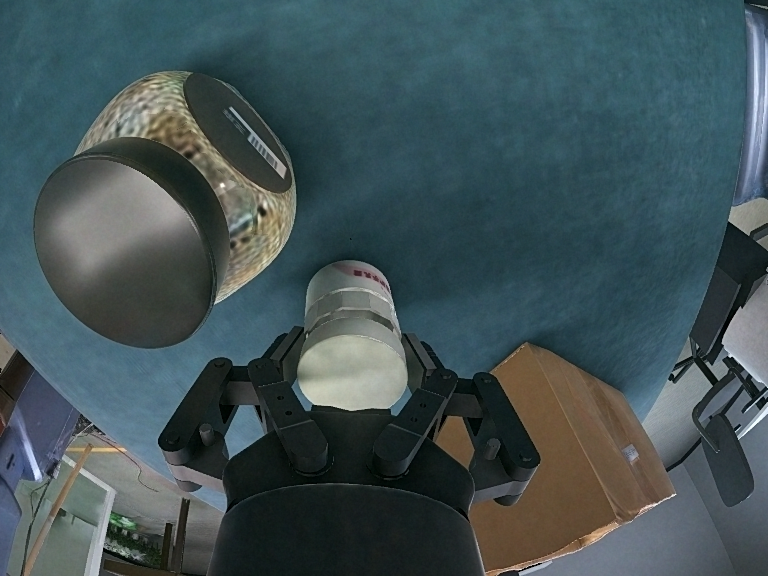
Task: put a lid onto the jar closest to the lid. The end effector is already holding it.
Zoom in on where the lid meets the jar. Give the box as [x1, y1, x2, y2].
[280, 250, 470, 440]
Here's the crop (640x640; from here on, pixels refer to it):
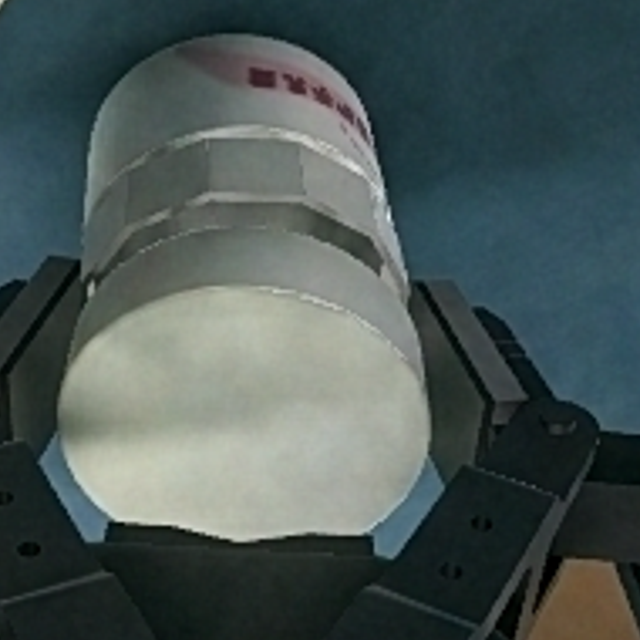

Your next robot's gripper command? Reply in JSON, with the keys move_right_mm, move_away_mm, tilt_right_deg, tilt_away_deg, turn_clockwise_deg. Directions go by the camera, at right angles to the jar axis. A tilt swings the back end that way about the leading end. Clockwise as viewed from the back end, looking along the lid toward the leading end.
{"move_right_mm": 0.3, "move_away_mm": -4.4, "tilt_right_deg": 5, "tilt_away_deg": 9, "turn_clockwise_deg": 0}

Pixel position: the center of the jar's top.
(244, 320)

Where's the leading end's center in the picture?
(246, 371)

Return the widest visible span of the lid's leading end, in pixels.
348 px

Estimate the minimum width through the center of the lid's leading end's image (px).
269 px

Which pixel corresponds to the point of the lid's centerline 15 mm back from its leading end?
(243, 436)

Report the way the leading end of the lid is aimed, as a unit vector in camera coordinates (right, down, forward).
[-0.04, -0.46, 0.89]

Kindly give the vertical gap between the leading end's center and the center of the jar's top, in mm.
7 mm

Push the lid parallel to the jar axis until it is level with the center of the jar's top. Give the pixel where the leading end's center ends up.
(243, 339)

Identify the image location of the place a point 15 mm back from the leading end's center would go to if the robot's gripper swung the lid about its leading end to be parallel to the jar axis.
(252, 447)
